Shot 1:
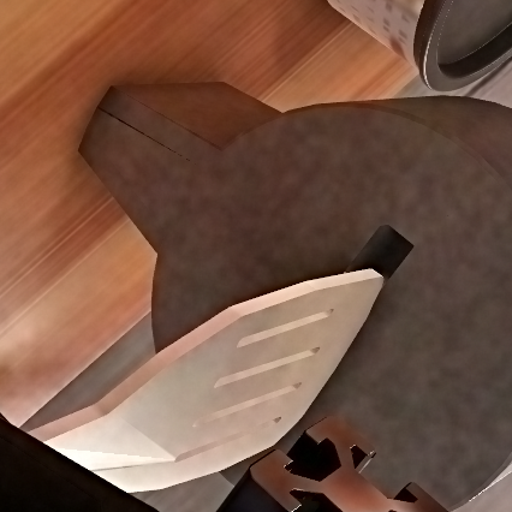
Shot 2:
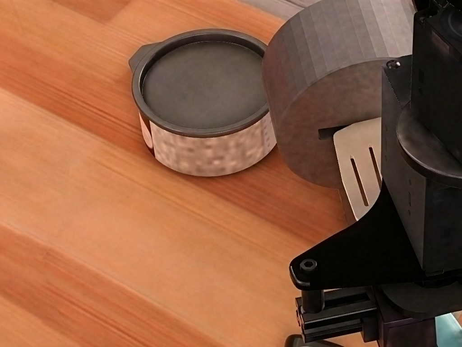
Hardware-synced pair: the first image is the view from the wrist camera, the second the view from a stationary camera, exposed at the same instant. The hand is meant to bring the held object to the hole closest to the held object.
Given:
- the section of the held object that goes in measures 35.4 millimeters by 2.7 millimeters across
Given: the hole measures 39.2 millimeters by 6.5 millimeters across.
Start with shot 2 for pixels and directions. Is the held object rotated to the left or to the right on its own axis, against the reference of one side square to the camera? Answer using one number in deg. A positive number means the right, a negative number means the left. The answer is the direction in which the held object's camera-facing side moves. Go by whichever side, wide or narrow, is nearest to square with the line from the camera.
7.6

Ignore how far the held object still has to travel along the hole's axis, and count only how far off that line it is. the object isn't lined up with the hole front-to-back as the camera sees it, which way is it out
forward, toward the camera

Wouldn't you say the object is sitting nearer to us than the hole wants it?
Yes

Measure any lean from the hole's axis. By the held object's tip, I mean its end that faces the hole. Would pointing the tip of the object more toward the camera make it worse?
Yes

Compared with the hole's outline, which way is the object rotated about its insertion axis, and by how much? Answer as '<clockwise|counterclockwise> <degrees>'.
counterclockwise 5.7

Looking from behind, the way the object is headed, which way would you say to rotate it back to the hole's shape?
Clockwise.
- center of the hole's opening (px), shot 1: (326, 328)
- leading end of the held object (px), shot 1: (336, 355)
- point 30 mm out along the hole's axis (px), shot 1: (228, 362)
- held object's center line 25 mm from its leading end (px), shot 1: (253, 382)
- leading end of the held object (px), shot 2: (374, 120)
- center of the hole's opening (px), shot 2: (368, 127)
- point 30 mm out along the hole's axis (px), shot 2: (386, 185)
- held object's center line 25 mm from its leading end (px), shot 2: (389, 169)
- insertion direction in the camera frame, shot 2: [-0.14, -0.73, 0.67]
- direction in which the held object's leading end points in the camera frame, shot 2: [-0.15, -0.75, 0.65]
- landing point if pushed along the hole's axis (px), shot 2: (374, 119)
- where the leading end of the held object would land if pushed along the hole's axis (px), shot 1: (338, 354)

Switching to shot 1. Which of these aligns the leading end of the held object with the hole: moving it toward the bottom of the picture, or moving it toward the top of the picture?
up

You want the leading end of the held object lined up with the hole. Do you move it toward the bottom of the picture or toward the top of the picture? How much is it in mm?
4.8 mm up
